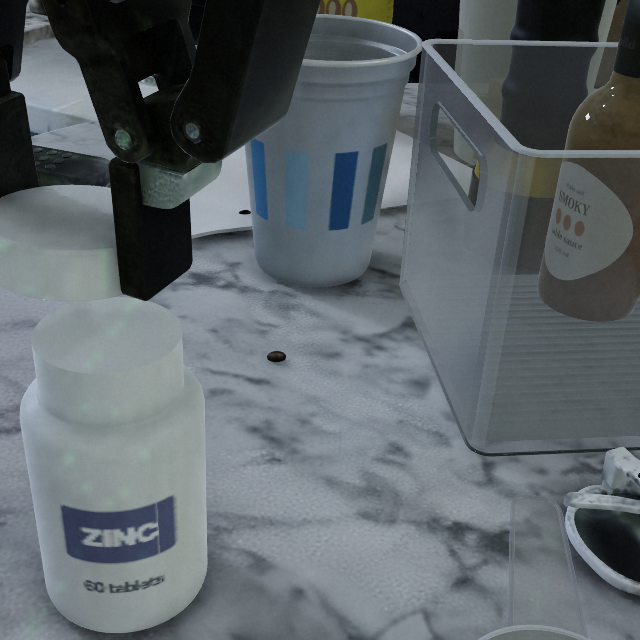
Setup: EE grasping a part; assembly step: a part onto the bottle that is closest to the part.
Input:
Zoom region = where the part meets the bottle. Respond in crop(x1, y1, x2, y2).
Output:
crop(0, 150, 320, 470)
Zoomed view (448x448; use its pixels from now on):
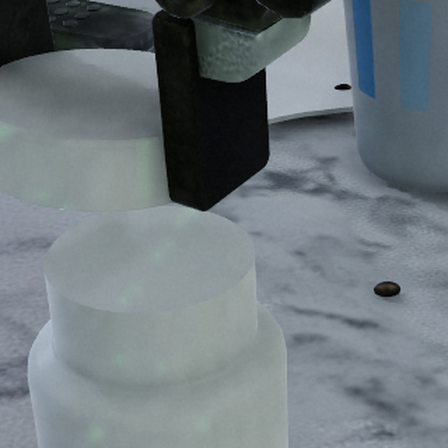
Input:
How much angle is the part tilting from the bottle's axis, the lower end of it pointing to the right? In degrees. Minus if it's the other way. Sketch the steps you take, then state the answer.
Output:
Lower end at (107,156)
10 mm back along its center line: (105,107)
If it were straight, that would be at (102,108)
The difference has a component of 3.2 px to the right
At about 5.55 px/mm, that's 3.2 / 5.55 = 0.6 mm
Its tail end leans asin(0.6 / 10) = 3° that way, so its lower end points to the left
Answer: -3
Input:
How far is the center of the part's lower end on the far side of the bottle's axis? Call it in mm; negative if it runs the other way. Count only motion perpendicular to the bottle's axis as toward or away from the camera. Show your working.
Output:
Lower end at (107,156), bottle at (150,254)
Gap along the axis ≈ 20.3 mm
Pushed straight on, it lands at (116,247)
Its miss has a component of 10.3 px further from the camera
Scale that way ≈ 2.62 px/mm
Offset = 10.3 / 2.62 = 3.9 mm
Answer: 3.9
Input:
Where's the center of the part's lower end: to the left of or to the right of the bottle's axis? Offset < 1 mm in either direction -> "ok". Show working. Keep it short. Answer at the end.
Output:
Lower end at (107,156), bottle at (150,254)
Gap along the axis ≈ 20.3 mm
Pushed straight on, it lands at (116,247)
Its miss has a component of 33.5 px to the left
Scale that way ≈ 5.21 px/mm
Offset = 33.5 / 5.21 = 6.4 mm
Answer: left
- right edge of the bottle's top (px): (254,245)
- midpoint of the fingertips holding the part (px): (114,156)
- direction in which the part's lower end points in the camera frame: [-0.09, 0.88, 0.46]
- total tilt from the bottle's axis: 4 deg
